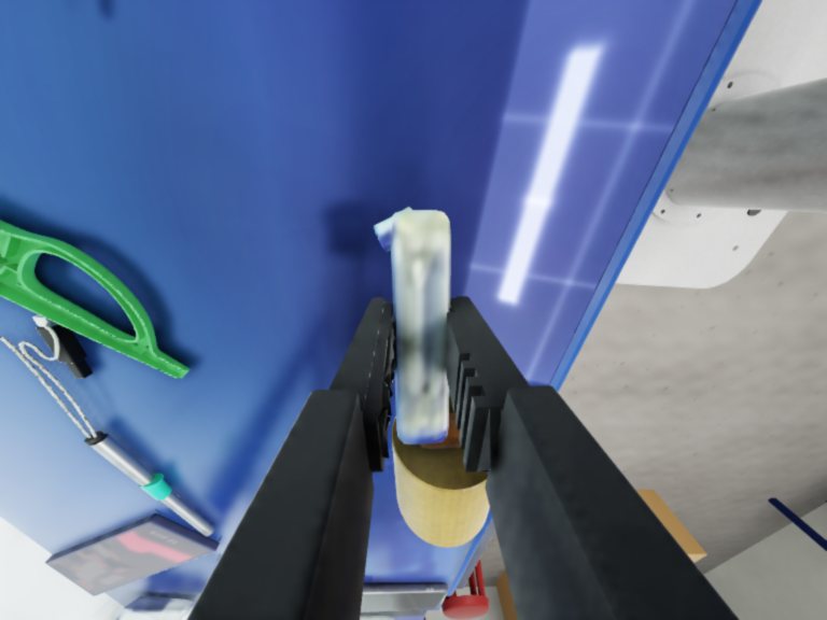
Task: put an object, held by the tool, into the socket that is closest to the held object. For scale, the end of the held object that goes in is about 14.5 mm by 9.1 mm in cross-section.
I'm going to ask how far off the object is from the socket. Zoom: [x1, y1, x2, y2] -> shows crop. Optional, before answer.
[300, 210, 570, 480]
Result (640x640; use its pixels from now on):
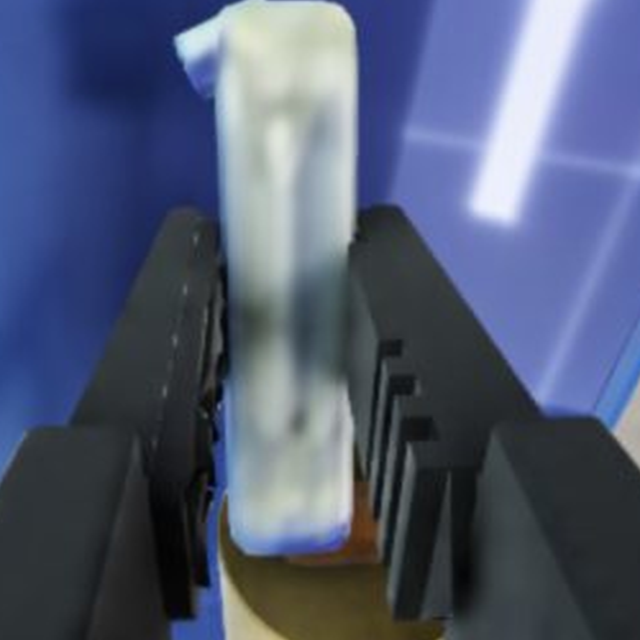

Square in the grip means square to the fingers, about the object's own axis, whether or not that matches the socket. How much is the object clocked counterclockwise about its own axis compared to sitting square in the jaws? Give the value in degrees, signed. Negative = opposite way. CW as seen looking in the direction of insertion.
+1.6

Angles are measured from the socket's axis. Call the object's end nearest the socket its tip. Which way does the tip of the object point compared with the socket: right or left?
Right

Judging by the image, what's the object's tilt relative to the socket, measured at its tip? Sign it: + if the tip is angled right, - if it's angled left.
2.6°

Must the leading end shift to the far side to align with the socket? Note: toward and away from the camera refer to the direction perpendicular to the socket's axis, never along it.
Yes

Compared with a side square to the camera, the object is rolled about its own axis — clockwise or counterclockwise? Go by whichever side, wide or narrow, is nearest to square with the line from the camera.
Counterclockwise

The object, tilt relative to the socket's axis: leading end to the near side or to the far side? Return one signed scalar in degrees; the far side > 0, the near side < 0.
-17.8

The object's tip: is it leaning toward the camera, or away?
toward

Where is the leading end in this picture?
(289, 536)

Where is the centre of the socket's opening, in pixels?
(347, 519)

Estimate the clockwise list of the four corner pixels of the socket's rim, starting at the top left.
(282, 489), (397, 482), (419, 554), (289, 562)

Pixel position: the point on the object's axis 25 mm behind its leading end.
(286, 340)

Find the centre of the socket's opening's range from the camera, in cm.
8.2 cm

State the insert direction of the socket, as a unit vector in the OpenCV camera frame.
[0.01, 0.89, 0.46]

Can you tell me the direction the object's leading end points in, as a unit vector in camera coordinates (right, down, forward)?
[0.02, 0.99, 0.16]

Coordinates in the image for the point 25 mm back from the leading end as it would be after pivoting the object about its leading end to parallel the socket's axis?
(290, 378)

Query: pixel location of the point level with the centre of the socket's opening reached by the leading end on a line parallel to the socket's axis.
(289, 542)
